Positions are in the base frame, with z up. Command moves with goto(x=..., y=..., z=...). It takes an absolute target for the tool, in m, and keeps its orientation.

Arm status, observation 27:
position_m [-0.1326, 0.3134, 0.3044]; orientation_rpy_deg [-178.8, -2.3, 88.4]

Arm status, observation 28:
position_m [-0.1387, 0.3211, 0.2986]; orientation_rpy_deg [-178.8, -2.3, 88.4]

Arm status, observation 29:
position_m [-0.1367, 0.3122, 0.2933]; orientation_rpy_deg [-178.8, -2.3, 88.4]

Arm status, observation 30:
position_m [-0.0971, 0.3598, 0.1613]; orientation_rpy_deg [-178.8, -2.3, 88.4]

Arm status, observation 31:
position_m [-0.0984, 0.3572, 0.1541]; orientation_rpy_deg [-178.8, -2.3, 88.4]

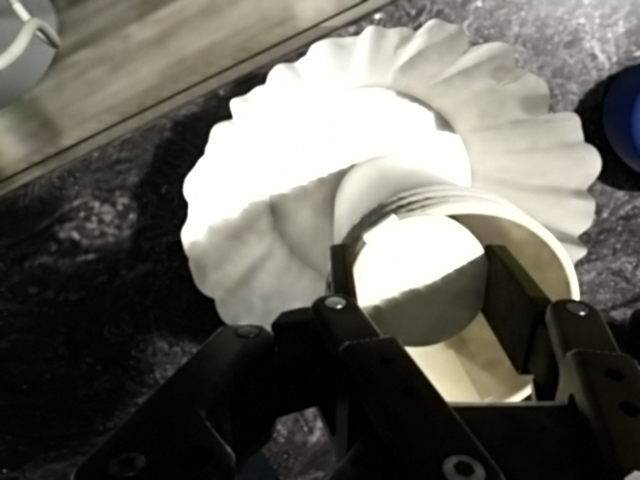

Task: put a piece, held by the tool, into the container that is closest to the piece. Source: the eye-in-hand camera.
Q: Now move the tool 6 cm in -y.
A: goto(x=-0.0984, y=0.2972, z=0.1541)
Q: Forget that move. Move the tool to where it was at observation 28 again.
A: goto(x=-0.1387, y=0.3211, z=0.2986)
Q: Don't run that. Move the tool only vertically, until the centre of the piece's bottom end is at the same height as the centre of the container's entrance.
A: goto(x=-0.0984, y=0.3572, z=0.1509)
